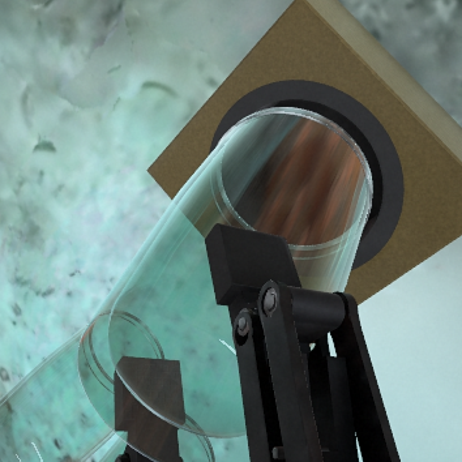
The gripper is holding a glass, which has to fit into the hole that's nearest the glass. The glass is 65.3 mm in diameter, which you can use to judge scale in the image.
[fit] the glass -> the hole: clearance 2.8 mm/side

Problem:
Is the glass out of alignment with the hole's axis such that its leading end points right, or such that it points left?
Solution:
left
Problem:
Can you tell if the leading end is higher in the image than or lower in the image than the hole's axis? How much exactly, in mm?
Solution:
4 mm higher
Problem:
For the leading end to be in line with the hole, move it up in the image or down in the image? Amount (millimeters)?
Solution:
4 mm down
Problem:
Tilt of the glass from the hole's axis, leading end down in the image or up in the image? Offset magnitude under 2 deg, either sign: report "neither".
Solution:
up
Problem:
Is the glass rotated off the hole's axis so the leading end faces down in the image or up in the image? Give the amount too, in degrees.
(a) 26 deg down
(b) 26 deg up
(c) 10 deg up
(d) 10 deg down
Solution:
c
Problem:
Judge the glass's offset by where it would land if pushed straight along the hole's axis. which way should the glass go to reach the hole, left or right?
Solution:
left
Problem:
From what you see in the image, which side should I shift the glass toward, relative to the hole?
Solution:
The left
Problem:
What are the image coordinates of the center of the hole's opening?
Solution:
(297, 182)
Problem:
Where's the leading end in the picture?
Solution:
(291, 181)
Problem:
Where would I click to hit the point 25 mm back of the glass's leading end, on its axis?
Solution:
(273, 213)
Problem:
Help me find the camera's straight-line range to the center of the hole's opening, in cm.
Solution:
22.8 cm
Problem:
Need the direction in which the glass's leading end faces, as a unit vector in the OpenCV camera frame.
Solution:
[0.34, -0.41, 0.85]
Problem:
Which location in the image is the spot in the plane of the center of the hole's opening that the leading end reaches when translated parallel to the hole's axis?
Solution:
(300, 173)
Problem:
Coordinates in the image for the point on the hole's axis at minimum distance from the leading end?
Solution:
(288, 190)
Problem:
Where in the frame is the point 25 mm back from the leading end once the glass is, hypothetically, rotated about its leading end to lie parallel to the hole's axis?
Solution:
(267, 201)
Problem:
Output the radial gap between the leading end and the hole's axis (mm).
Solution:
4
